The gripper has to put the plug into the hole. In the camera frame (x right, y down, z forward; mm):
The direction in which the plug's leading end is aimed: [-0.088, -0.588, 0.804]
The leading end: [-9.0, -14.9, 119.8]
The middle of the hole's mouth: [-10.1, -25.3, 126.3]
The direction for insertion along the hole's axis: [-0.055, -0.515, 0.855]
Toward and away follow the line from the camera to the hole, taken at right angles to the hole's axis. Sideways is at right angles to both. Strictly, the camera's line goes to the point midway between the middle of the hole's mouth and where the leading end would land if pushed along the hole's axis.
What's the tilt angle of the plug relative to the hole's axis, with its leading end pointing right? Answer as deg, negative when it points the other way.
-2
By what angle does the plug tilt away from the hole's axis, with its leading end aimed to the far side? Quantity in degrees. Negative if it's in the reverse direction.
-5
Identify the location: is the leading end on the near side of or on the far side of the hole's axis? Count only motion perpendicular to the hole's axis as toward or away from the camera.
Far side
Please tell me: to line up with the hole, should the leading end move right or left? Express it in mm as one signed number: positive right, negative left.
-1
